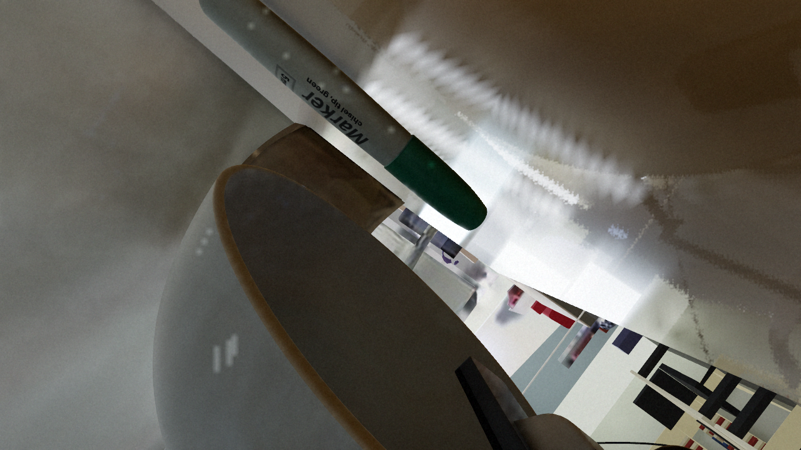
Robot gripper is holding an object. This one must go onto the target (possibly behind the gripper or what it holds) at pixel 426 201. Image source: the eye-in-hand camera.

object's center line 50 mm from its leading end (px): [333, 372]
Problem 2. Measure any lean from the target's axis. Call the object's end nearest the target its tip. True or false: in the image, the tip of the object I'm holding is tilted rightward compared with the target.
True
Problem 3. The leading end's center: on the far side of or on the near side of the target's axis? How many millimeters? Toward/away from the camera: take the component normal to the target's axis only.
Hard to tell from this view: somewhere between 15 mm to the near side and 1 mm to the far side. A closer look or another angle would help.
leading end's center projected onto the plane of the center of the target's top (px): [459, 223]
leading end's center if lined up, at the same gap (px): [376, 271]
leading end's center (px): [406, 296]
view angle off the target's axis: 84 degrees
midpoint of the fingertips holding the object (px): [381, 427]
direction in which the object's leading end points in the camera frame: [0.68, -0.73, -0.04]
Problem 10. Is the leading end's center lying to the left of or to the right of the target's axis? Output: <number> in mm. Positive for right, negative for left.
+19
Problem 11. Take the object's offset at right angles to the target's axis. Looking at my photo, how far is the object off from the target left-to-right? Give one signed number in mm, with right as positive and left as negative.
+19 mm
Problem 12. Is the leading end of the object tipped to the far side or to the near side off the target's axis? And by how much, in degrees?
near side, 1 degree
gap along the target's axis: 42 mm
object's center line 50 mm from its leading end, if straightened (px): [343, 382]
